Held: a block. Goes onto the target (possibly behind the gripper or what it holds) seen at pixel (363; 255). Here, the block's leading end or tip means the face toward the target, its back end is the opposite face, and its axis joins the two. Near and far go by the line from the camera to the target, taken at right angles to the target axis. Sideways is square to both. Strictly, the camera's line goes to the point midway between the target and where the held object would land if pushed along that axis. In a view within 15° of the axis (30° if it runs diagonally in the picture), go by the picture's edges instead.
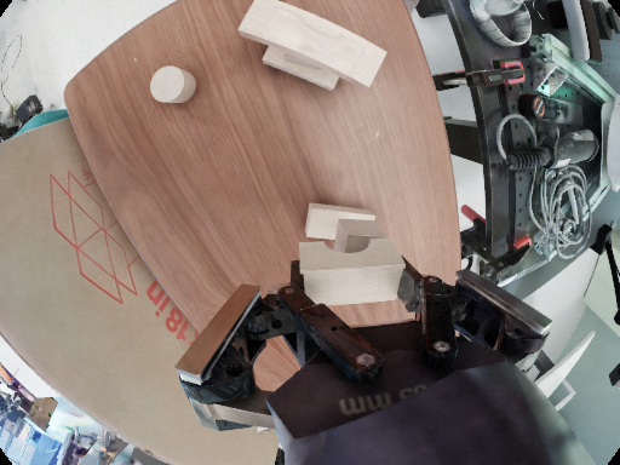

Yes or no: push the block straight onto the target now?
No. Swing the block's back end 5° to the right and 3° toward the viewer, pivoting on its leading end. Roll it 6° clockwise, as seen from its back end. Move the block 12.4 mm to the right and 7.3 mm away from the viewer. Then push it straight on.
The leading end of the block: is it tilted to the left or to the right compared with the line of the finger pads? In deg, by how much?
0°
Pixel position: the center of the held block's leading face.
[345, 258]
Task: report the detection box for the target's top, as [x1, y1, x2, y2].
[340, 234, 387, 273]
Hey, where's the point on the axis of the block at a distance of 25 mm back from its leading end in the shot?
[352, 282]
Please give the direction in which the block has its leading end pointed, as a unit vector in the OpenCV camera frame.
[-0.06, -0.51, 0.86]
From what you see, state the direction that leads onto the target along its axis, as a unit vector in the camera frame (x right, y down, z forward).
[-0.11, -0.43, 0.90]
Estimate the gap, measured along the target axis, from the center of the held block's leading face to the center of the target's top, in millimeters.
3.5 mm
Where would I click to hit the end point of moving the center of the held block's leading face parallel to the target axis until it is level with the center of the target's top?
[344, 255]
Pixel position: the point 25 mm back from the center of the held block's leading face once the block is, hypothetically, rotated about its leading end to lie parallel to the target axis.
[354, 279]
